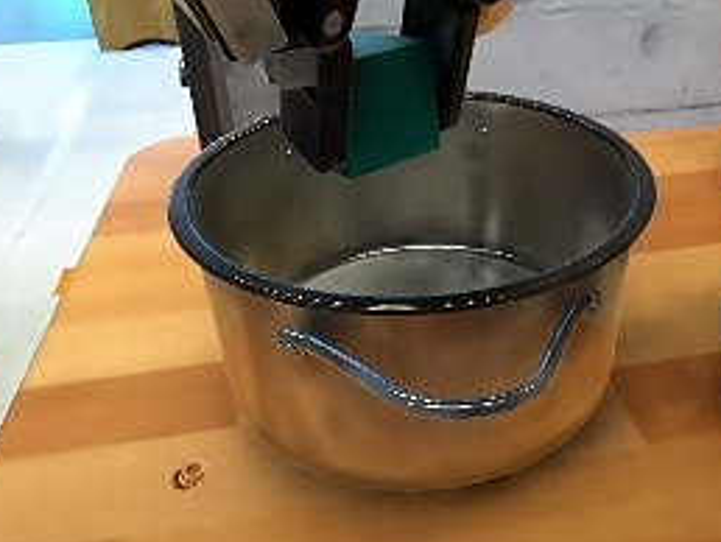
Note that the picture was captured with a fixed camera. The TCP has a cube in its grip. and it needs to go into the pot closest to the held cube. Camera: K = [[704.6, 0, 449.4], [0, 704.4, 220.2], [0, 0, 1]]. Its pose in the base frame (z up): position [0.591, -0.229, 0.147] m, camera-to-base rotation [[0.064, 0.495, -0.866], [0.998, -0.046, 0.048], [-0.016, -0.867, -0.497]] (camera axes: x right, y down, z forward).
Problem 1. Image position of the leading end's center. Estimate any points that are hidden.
(367, 151)
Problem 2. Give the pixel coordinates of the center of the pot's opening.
(414, 166)
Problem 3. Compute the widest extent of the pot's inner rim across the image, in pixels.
450
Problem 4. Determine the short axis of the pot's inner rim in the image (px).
200
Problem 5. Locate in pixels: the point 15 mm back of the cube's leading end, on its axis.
(359, 98)
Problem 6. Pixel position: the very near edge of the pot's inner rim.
(430, 293)
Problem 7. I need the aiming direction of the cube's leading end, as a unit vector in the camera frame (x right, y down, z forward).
[0.09, 0.90, 0.43]
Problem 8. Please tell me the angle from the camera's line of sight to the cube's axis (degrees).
71
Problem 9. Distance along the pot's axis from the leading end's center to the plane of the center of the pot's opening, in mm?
4.1 mm
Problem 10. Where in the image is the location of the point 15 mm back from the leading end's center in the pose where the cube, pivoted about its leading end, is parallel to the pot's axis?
(362, 99)
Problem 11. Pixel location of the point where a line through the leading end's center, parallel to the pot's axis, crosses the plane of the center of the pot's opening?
(368, 165)
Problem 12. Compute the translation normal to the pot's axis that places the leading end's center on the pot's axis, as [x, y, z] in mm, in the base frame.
[2.4, 12.8, 0.0]
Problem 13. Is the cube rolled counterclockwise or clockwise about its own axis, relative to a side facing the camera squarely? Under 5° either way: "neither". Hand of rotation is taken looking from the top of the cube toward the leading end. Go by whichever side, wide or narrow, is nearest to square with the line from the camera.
counterclockwise
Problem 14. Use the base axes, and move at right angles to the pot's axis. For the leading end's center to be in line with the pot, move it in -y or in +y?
+y
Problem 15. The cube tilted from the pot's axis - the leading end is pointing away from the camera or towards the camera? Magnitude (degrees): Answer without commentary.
5° towards
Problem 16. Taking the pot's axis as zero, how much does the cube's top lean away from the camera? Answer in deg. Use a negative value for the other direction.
5
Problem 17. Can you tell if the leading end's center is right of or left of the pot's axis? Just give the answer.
left
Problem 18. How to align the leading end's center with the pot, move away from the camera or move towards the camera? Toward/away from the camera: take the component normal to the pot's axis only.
towards
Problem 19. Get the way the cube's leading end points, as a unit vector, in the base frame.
[0.08, 0.06, -0.99]
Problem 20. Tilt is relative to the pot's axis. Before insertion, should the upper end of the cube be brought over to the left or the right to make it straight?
right
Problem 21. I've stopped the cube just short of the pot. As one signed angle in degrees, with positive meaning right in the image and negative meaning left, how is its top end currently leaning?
-4°
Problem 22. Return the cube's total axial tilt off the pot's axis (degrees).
6
